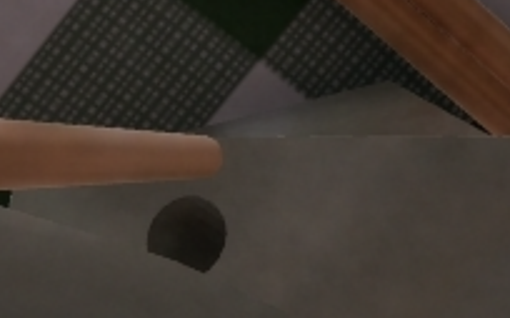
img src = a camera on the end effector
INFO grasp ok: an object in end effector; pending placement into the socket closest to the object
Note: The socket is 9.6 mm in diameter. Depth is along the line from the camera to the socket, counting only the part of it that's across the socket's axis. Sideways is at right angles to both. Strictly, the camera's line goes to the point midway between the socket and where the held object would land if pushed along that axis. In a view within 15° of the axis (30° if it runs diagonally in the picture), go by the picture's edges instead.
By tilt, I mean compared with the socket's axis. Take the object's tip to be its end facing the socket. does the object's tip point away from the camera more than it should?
yes
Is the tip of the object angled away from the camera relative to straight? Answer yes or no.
yes
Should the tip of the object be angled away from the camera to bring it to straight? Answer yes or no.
no
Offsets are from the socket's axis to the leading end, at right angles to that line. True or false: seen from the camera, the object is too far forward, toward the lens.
True
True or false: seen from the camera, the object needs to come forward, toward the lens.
False
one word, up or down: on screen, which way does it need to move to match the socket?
down
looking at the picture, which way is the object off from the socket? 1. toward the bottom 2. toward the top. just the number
2
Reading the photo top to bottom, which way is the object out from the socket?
Toward the top
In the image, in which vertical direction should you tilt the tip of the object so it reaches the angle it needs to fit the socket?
Down
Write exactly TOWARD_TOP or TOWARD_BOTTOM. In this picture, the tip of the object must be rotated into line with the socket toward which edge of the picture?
TOWARD_BOTTOM
